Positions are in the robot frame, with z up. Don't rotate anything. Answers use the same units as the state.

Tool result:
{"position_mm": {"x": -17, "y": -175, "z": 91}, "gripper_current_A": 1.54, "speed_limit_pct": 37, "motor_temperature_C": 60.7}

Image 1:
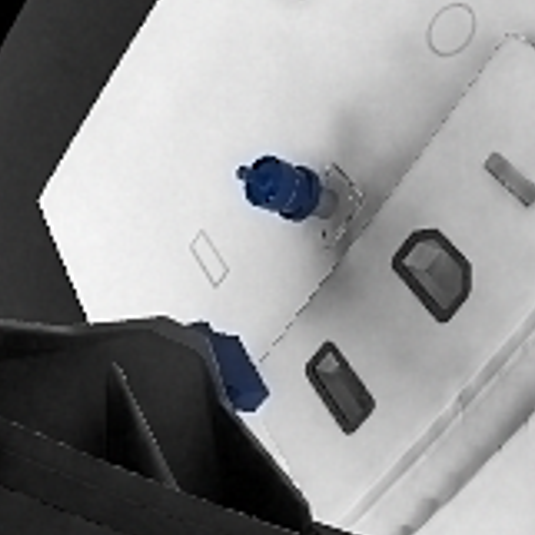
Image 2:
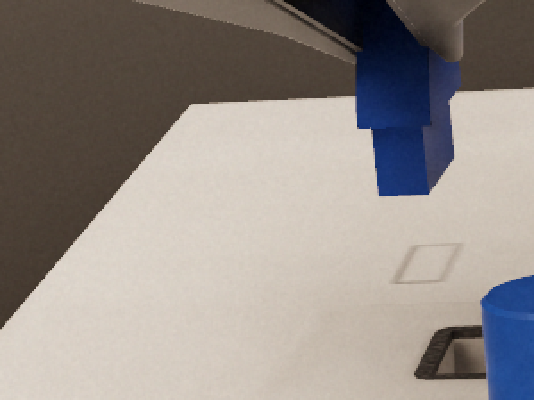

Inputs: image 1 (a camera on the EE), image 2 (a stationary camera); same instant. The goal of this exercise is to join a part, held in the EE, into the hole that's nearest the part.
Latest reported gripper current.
1.54 A
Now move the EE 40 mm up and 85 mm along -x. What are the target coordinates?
{"x": -102, "y": -175, "z": 131}
